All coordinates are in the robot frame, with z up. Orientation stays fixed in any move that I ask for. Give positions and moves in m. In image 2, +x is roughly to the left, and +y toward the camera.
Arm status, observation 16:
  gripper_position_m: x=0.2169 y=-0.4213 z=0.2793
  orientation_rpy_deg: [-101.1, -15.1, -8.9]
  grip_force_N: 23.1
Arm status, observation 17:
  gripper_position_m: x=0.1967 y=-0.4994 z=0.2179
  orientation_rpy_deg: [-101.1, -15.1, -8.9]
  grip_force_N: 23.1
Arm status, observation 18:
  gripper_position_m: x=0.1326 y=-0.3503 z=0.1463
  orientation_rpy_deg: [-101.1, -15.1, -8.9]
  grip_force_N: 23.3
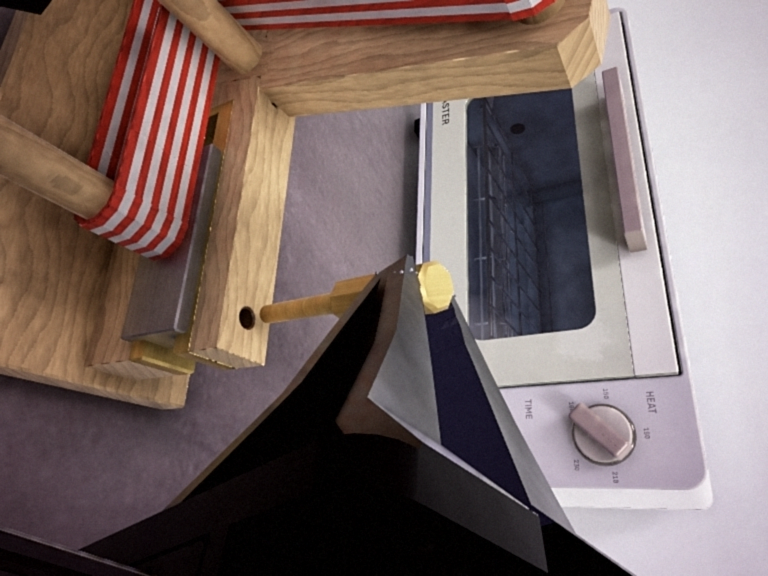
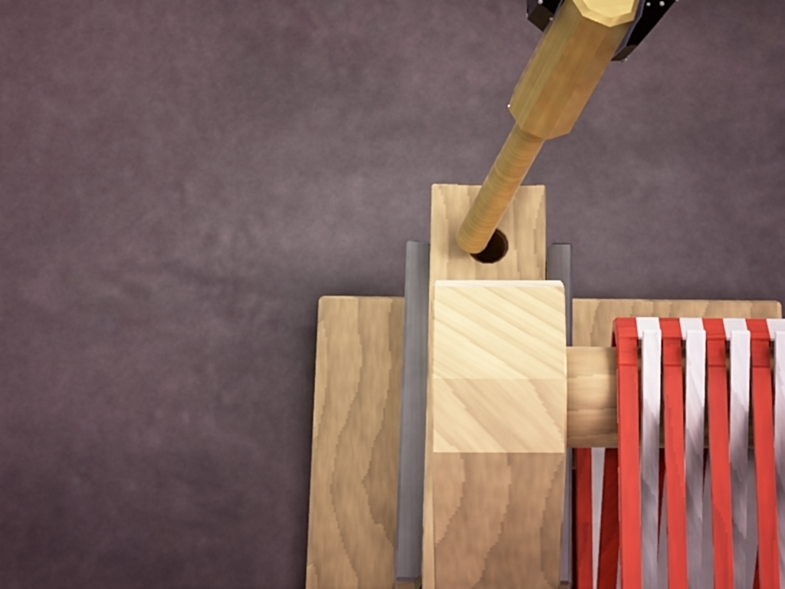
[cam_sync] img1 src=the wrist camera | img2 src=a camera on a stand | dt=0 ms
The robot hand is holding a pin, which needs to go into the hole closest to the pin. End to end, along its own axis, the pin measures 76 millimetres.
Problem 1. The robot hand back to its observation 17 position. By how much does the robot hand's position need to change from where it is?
x=0.0641 y=-0.1491 z=0.0716
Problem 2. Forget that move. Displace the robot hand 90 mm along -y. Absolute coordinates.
x=0.1326 y=-0.4403 z=0.1463
